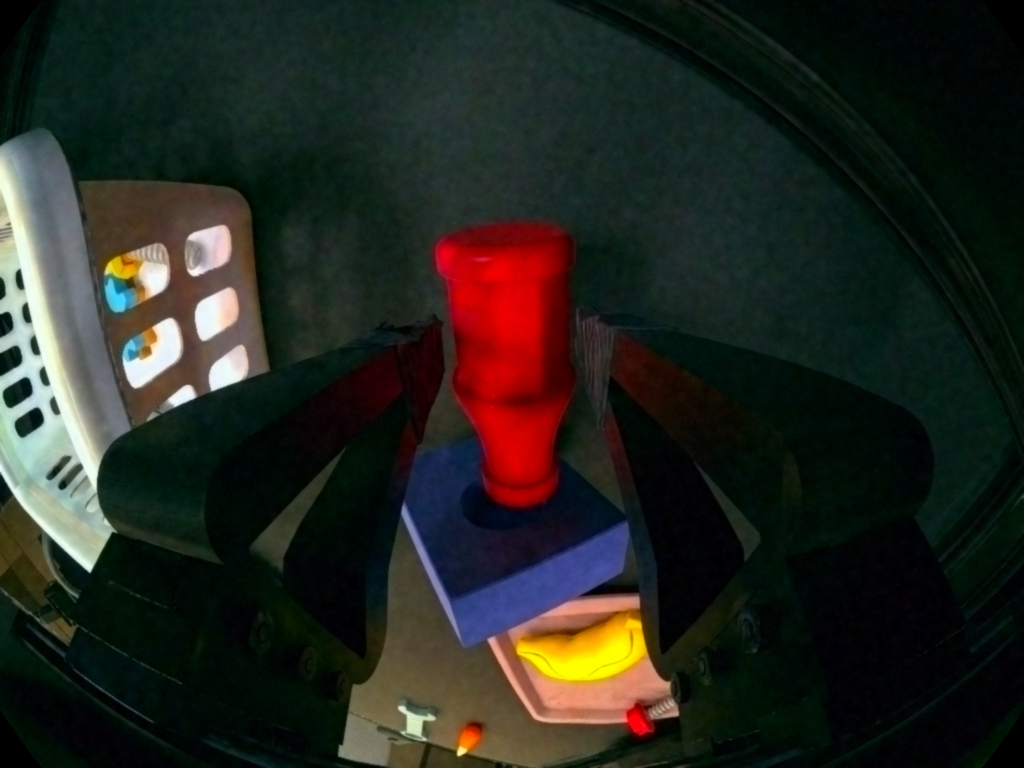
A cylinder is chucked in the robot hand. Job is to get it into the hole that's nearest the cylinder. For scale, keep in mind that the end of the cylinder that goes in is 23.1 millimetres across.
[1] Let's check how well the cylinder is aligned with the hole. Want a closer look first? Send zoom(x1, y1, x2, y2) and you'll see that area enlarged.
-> zoom(260, 270, 650, 660)
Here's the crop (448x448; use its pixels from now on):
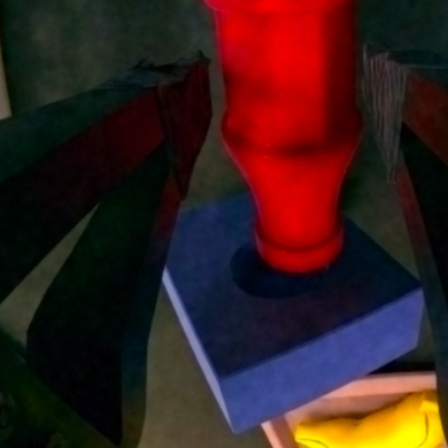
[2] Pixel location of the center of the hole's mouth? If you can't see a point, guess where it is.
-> [278, 263]
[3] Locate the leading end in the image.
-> [300, 243]
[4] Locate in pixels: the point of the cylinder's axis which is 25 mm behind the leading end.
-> [295, 169]
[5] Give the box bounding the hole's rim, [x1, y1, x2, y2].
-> [229, 233, 328, 298]
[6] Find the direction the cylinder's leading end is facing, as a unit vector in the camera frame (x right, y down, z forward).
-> [0.06, 0.86, 0.51]
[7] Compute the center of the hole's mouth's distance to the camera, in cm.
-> 13.7 cm
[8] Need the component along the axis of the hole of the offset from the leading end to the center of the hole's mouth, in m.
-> 0.0069
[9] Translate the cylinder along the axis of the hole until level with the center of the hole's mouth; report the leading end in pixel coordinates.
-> [301, 262]
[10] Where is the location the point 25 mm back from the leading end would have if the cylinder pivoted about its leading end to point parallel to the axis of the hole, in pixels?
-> [294, 164]
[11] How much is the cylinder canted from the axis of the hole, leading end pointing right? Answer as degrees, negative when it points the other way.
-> 0.0
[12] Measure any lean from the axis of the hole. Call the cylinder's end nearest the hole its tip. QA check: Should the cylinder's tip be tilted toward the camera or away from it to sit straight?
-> The tip should be tilted 5.3° toward the camera.
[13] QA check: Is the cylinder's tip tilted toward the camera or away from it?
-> The tip is tilted 5.3° away from the camera.
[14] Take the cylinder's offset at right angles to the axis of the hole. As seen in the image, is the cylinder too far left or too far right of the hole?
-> Too far right
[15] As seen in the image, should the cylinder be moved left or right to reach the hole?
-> Left
